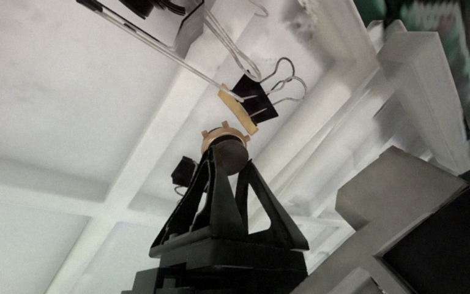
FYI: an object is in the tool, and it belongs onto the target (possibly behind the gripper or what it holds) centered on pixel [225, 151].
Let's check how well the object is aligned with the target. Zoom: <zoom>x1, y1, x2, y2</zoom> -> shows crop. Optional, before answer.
<zoom>170, 90, 270, 190</zoom>
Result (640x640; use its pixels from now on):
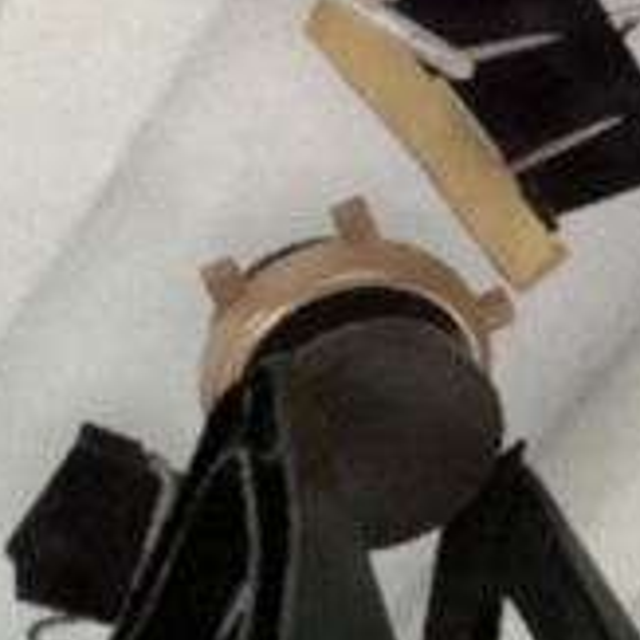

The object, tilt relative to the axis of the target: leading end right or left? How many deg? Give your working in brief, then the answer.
Leading end at [369, 425]
10 mm back along its center line: [390, 470]
If it were straight, that would be at [390, 469]
The difference has a component of 0.4 px left
At about 7.75 px/mm, that's 0.4 / 7.75 = 0.1 mm
Its tail end leans asin(0.1 / 10) = 1° that way, so its leading end points right
Answer: 1 degree right

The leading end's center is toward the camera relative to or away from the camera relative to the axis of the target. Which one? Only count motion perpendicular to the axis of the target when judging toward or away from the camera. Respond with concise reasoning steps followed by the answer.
Leading end at [369, 425], target at [358, 395]
Gap along the axis ≈ 4.0 mm
Pushed straight on, it lands at [362, 408]
Its miss has a component of 13.2 px away from the camera
Scale that way ≈ 5.71 px/mm
Offset = 13.2 / 5.71 = 2.3 mm
Answer: Away
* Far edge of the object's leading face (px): [407, 506]
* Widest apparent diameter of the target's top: 286 px
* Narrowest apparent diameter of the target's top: 226 px
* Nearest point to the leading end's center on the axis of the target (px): [366, 412]
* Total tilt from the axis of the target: 1 degree
